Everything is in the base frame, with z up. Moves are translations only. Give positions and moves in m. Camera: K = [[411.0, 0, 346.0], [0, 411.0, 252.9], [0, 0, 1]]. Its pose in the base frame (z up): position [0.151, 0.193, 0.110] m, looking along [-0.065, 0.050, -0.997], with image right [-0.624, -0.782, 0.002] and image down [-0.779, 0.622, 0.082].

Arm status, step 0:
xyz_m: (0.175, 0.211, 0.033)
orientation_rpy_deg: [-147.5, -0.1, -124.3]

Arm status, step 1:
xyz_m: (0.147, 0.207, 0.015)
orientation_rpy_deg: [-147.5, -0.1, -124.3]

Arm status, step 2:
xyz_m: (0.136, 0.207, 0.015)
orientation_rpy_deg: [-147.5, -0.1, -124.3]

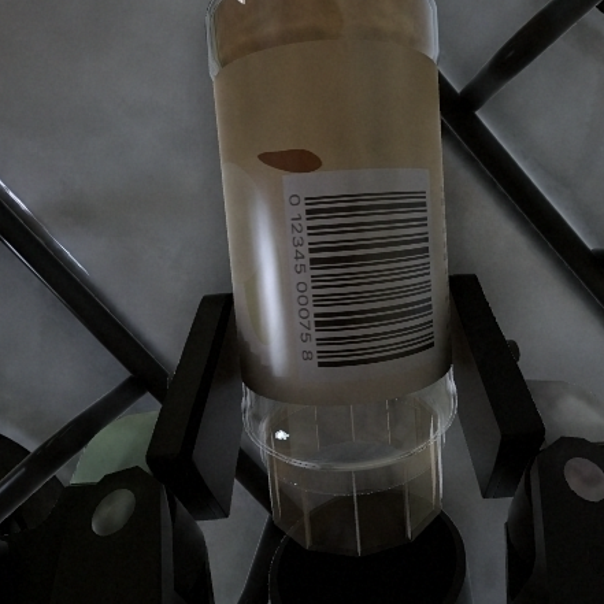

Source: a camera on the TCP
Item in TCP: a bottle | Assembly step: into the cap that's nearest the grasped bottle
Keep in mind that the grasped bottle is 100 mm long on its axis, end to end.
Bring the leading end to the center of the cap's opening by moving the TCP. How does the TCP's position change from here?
(-0.013, 0.008, 0.000)
